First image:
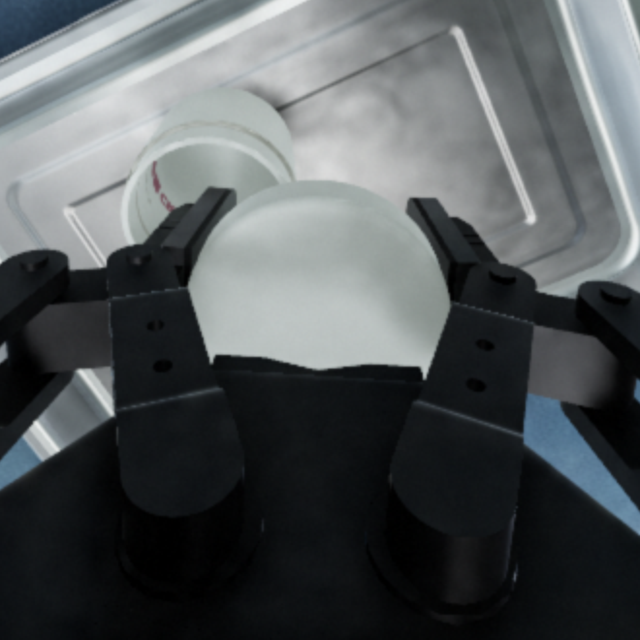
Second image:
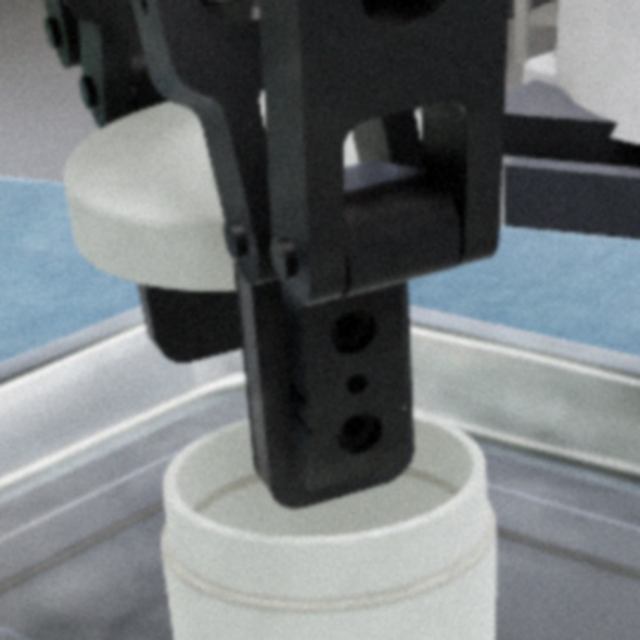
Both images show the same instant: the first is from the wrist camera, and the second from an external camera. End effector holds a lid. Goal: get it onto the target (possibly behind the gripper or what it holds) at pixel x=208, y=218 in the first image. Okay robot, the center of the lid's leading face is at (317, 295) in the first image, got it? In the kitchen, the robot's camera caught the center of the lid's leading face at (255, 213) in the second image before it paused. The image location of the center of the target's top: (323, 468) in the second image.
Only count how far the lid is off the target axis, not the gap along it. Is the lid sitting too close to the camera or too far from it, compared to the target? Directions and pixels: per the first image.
Too far

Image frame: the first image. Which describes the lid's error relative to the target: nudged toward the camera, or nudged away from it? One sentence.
It's nudged away from the camera.

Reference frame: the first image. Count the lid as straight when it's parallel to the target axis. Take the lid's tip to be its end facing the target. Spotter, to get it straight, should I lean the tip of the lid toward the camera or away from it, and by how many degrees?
Toward the camera, 4°

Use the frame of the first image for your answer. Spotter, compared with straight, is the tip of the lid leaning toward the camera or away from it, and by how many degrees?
Away from the camera, 4°

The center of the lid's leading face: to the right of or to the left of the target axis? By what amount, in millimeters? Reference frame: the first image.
27 mm right

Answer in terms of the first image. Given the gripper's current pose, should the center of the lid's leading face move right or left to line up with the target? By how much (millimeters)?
27 mm left

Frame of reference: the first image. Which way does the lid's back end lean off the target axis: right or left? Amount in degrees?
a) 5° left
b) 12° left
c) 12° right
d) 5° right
a

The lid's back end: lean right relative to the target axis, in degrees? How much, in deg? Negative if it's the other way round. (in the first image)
-5

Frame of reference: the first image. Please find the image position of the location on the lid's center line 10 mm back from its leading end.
(316, 323)

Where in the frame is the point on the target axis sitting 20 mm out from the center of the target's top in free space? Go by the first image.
(198, 261)

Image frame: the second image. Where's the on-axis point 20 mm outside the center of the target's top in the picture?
(314, 334)

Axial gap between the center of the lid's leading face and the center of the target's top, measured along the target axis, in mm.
30 mm

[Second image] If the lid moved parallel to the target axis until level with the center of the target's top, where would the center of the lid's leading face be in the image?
(271, 401)

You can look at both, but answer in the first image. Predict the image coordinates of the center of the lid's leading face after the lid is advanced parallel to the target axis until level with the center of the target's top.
(310, 226)

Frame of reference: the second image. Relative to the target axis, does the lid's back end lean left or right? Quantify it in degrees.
2° left

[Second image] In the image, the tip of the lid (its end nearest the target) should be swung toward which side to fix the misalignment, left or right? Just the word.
left
